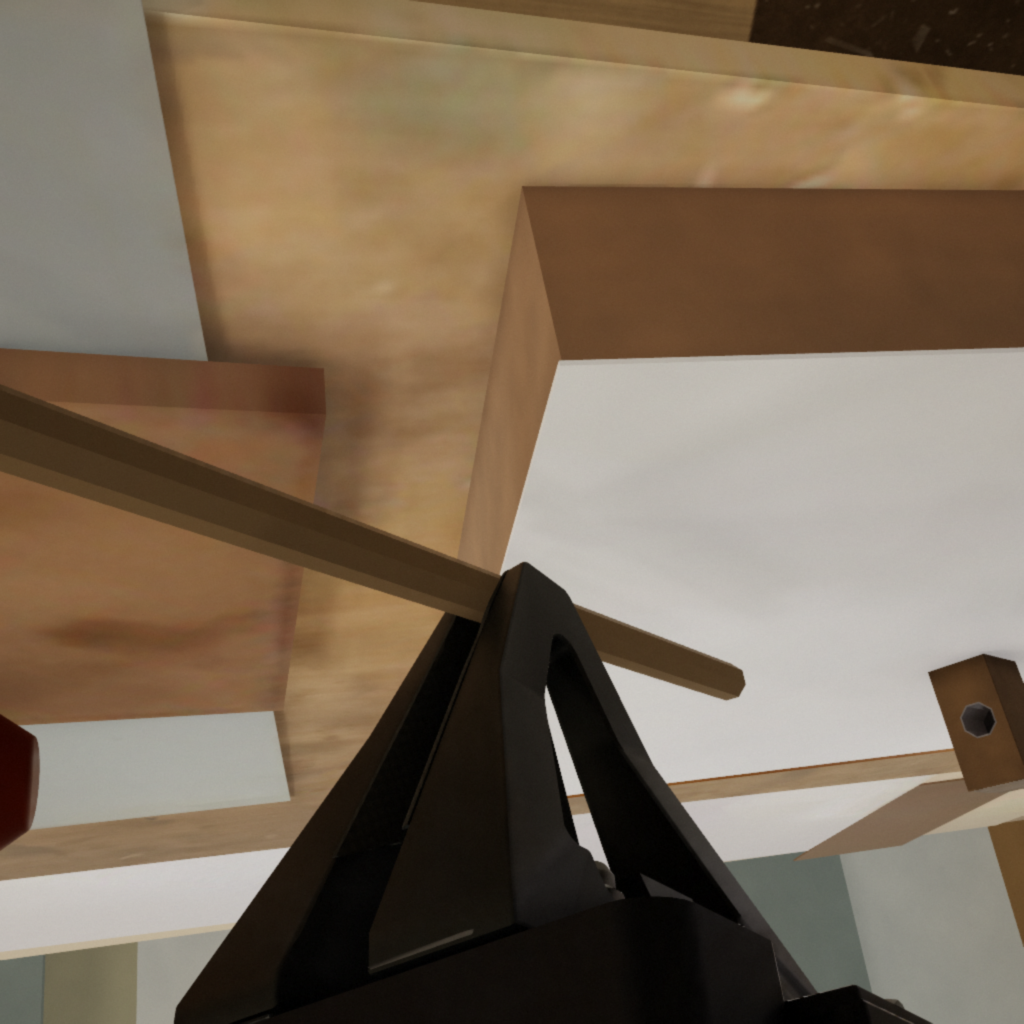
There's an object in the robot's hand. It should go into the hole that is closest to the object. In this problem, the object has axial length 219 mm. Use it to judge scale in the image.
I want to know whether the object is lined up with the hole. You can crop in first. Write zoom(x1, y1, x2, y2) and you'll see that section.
zoom(544, 460, 1024, 940)
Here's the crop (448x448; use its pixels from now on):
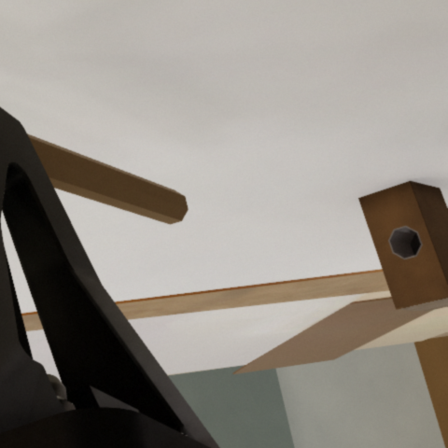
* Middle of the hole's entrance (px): (405, 242)
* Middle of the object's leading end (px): (172, 207)
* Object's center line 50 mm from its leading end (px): (69, 171)
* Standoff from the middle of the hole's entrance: 12.53 cm
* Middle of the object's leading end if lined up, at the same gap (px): (182, 208)
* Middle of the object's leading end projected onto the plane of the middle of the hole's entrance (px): (395, 241)
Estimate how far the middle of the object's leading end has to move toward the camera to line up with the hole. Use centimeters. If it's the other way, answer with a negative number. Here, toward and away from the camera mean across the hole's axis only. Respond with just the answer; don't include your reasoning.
+0.32
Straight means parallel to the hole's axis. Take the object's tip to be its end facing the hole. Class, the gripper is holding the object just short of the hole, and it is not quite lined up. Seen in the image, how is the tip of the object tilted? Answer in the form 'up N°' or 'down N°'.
down 5.1°
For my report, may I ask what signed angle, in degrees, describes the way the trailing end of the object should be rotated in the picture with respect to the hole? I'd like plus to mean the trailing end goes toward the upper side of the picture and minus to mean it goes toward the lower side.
-5.1°
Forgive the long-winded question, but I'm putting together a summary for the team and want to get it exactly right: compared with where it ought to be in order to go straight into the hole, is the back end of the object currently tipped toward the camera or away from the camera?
Toward
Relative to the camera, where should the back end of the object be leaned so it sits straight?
Away from the camera
